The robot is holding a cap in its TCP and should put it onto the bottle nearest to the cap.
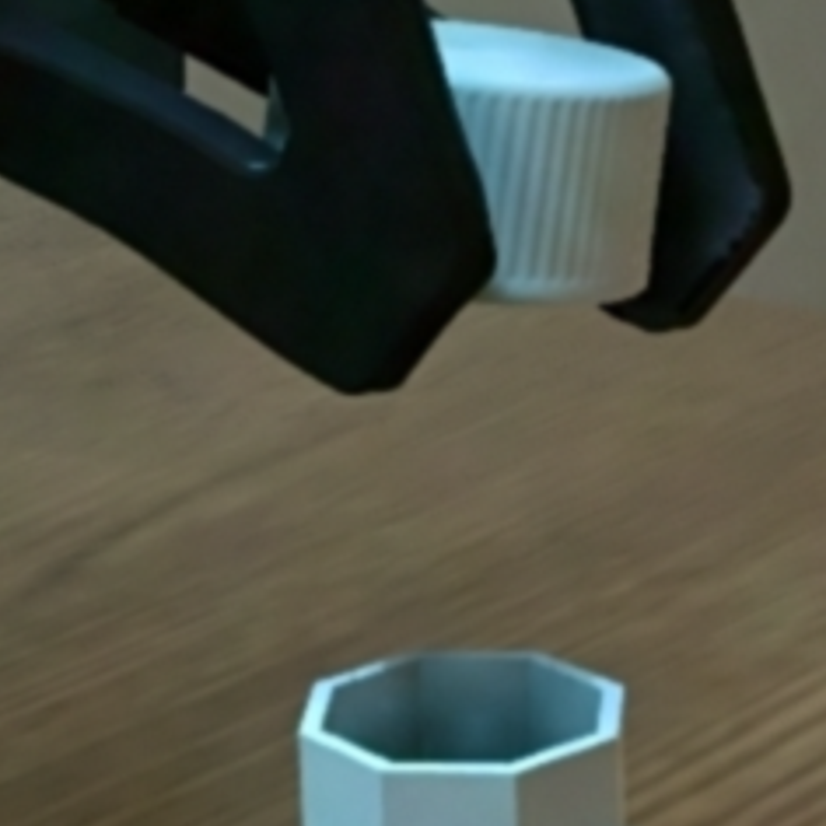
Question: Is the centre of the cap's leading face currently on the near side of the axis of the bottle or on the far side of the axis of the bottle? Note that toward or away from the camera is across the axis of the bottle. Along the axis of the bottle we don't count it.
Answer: far side
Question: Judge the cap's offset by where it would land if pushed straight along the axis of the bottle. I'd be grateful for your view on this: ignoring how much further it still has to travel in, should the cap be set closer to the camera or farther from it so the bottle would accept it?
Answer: closer
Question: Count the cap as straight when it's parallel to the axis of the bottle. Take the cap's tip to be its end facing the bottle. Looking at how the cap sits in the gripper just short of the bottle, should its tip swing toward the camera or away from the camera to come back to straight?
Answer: Its tip should swing 5° away from the camera.
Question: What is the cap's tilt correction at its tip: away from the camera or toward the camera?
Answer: The tip needs 5° away from the camera.
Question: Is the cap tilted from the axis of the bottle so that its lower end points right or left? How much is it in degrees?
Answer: 9° left
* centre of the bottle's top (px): (462, 709)
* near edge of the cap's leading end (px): (449, 301)
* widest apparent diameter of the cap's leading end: 402 px
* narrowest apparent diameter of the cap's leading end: 76 px
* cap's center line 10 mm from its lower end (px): (464, 127)
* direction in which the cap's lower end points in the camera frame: [-0.09, 0.95, 0.30]
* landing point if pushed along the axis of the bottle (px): (456, 621)
